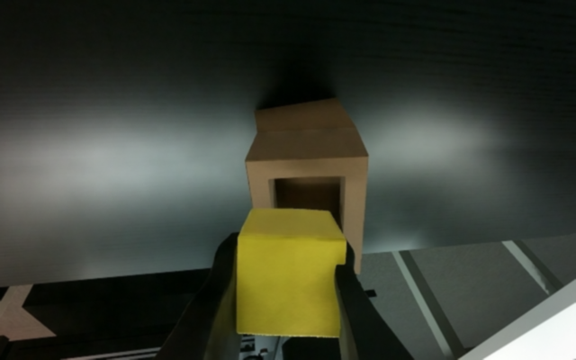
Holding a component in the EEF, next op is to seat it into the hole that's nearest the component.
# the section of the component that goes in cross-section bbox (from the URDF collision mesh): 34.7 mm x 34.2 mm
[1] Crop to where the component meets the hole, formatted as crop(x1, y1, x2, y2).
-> crop(130, 110, 380, 360)
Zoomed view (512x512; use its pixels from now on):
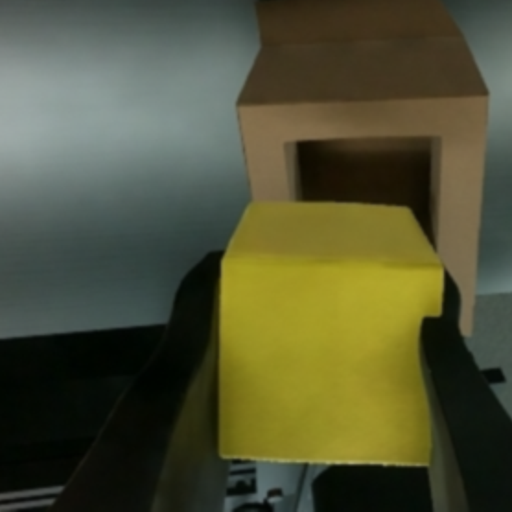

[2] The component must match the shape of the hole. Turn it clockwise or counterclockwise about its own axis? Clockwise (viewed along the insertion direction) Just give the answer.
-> Counterclockwise

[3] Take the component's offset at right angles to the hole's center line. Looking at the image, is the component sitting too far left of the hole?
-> Yes

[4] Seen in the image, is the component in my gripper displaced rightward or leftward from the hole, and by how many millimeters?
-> Leftward, 7.9 mm

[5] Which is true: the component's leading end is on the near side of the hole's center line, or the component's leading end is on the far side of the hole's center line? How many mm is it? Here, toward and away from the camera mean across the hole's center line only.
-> Far side, 0.8 mm

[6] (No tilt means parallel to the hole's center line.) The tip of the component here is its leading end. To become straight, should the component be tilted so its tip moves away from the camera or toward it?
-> It should be tilted so its tip moves toward the camera.

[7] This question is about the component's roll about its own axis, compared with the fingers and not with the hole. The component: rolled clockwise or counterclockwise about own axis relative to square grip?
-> Clockwise

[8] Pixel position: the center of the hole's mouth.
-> (364, 202)

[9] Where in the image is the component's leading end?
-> (327, 278)

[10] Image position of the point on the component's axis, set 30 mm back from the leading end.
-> (324, 349)

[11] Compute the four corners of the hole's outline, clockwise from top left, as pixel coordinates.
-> (281, 140), (441, 134), (438, 257), (297, 260)

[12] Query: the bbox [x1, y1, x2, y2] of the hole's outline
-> [281, 134, 441, 260]

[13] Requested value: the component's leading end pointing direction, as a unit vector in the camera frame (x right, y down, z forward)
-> [0.02, -0.16, 0.99]

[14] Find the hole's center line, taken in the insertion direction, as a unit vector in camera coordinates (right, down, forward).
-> [0.06, -0.49, 0.87]

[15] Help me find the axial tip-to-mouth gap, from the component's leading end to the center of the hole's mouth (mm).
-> 27.7 mm

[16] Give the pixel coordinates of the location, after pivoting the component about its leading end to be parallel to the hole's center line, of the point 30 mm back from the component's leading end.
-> (317, 401)

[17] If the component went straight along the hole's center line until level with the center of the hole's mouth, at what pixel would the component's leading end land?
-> (333, 203)
